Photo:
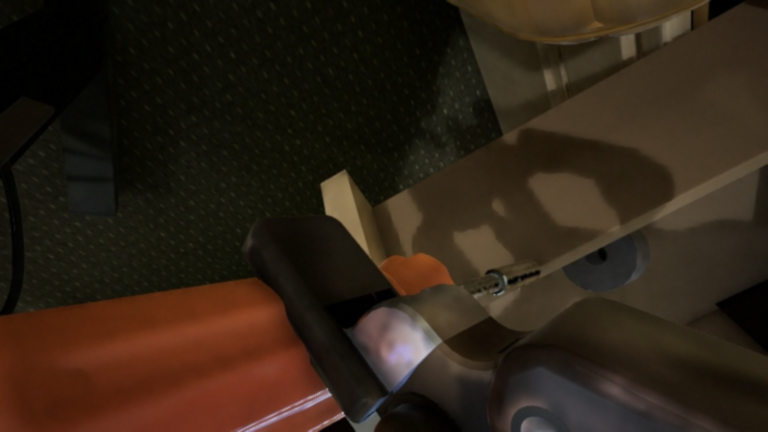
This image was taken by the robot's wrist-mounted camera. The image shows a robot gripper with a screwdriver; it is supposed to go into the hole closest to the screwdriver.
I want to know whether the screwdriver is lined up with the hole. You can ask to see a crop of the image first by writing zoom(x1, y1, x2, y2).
zoom(510, 200, 640, 330)
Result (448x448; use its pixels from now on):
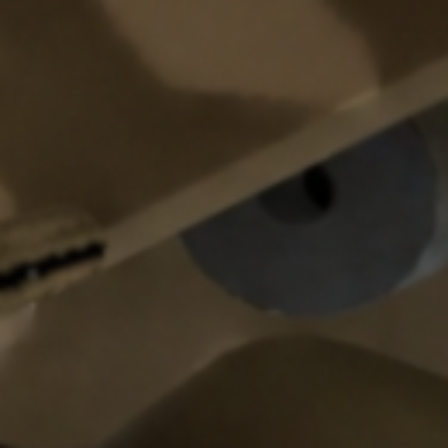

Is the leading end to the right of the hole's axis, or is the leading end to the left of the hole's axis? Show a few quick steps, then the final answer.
Leading end at (99, 231), hole at (294, 190)
Gap along the axis ≈ 96.3 mm
Pushed straight in, it lands at (302, 188)
Its miss has a component of 8.8 px to the right
Scale that way ≈ 6.1 px/mm
Offset = 8.8 / 6.1 = 1.4 mm
Final answer: right

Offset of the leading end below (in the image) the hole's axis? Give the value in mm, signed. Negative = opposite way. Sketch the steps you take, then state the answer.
Leading end at (99, 231), hole at (294, 190)
Gap along the axis ≈ 96.3 mm
Pushed straight in, it lands at (302, 188)
Its miss has a component of 2.7 px toward the top of the picture
Scale that way ≈ 5.62 px/mm
Offset = 2.7 / 5.62 = 0.5 mm
Final answer: -0.5

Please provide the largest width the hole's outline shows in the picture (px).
77

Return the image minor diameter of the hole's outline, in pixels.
70

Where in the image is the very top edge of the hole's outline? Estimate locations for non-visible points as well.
(293, 155)

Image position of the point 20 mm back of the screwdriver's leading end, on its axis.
(39, 251)

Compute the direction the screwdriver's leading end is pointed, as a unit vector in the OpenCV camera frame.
[0.63, -0.02, 0.77]

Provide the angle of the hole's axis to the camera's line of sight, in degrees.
15

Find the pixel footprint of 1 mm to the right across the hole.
6.1
